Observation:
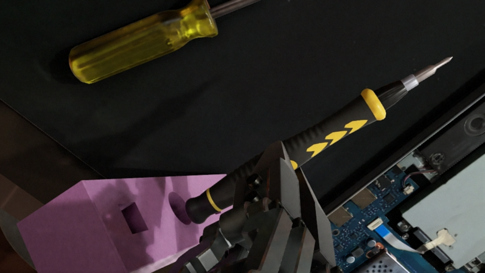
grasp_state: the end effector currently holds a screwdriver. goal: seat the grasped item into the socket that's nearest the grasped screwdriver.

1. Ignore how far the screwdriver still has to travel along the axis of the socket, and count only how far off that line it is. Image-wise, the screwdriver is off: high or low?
Low

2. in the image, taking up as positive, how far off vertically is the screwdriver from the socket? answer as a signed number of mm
-5 mm

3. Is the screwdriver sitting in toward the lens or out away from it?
in

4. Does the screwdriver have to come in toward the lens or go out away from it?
out
